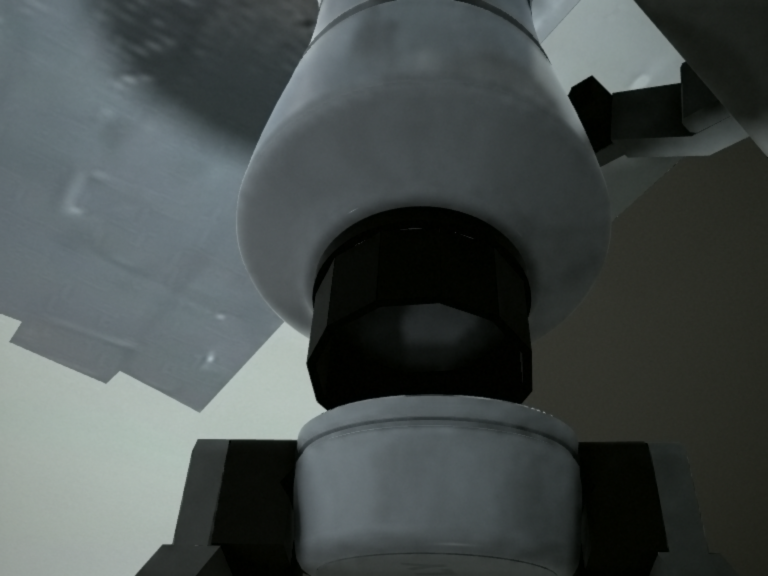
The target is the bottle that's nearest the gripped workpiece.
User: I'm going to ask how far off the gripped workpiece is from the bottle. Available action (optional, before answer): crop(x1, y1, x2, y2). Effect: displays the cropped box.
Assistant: crop(260, 166, 670, 576)
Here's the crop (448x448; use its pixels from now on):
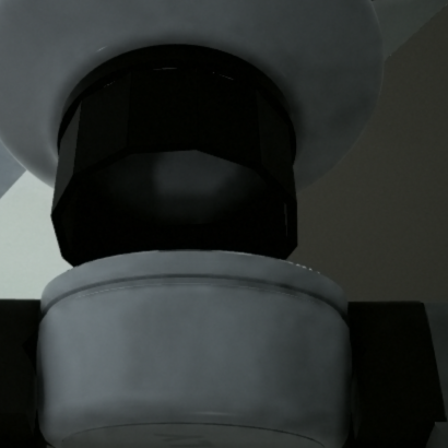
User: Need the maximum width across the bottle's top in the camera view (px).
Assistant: 244 px
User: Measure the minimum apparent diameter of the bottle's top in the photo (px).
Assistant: 160 px
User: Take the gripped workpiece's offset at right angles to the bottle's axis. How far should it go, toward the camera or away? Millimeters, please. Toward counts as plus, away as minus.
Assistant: +2.7 mm
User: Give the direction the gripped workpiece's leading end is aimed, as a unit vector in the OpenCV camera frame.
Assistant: [0.03, -0.88, 0.47]
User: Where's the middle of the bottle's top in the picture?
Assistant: (174, 230)
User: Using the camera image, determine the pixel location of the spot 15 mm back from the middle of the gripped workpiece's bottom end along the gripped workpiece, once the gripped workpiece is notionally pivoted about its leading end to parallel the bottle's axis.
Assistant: (193, 403)
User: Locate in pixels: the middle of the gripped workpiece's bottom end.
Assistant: (193, 302)
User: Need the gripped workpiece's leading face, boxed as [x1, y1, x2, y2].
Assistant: [41, 248, 348, 344]
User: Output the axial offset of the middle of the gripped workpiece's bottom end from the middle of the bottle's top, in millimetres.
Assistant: 10.3 mm
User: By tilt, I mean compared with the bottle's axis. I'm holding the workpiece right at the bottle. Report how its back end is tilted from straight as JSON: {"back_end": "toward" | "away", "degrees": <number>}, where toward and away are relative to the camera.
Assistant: {"back_end": "away", "degrees": 18.7}
